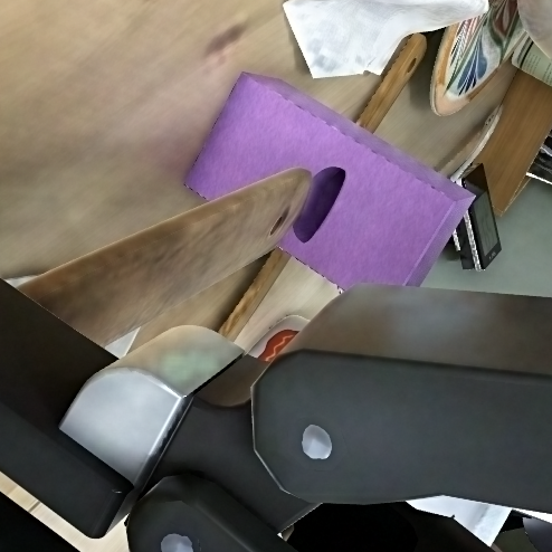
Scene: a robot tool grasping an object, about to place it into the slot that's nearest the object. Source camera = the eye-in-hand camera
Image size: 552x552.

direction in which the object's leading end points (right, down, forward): [0.34, -0.17, 0.92]
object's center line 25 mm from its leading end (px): (259, 216)
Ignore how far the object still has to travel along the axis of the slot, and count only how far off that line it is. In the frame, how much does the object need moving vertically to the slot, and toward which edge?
1.1 mm, toward the bottom edge
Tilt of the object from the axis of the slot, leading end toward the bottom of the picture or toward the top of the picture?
up
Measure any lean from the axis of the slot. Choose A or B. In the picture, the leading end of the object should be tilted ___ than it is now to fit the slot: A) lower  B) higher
A
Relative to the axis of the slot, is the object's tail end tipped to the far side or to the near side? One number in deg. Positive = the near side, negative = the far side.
2
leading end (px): (287, 203)
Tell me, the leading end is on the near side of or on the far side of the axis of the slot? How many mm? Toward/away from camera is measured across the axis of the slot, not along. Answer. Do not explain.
7.5 mm to the near side
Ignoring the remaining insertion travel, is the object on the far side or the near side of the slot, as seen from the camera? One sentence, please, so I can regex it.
It is on the near side.
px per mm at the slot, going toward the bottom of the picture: 2.9
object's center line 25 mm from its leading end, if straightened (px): (254, 208)
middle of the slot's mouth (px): (315, 202)
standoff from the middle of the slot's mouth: 47.8 mm
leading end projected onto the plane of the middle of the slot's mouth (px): (336, 195)
